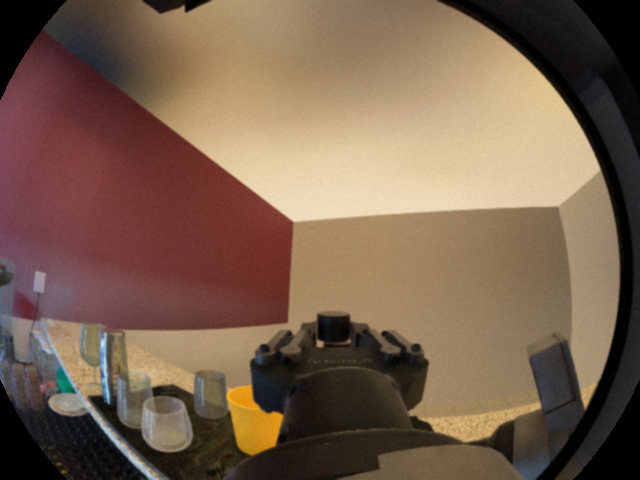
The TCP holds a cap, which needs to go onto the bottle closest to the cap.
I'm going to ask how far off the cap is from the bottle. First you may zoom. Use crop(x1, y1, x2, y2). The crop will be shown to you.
crop(290, 280, 390, 380)
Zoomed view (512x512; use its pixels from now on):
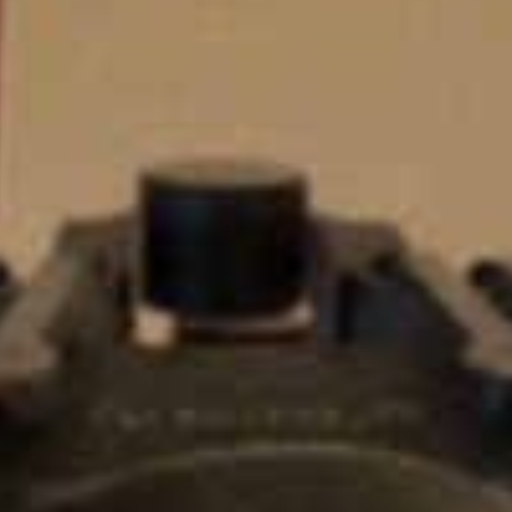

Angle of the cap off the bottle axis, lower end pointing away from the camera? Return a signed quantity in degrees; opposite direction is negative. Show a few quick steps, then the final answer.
If it were straight, the cap would be seen about 82° from end-on
It's seen about 74° from end-on
Its tail end leans 82 - 74 = 8° toward the camera, so its lower end points away from the camera
Answer: 8

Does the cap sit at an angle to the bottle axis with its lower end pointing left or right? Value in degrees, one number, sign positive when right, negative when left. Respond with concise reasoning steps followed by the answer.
Lower end at [221, 297]
20 mm back along its center line: [223, 192]
If it were straight, that would be at [224, 190]
The difference has a component of 0.6 px left
At about 5.51 px/mm, that's 0.6 / 5.51 = 0.1 mm
Its tail end leans asin(0.1 / 20) = 0° that way
Answer: 0

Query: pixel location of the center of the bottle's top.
[243, 320]

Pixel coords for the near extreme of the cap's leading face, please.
[219, 321]

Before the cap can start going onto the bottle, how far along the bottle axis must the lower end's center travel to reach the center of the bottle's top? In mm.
6.0 mm

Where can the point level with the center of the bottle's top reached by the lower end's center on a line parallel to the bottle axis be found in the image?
[219, 328]

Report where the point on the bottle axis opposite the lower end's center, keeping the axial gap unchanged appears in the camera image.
[245, 290]
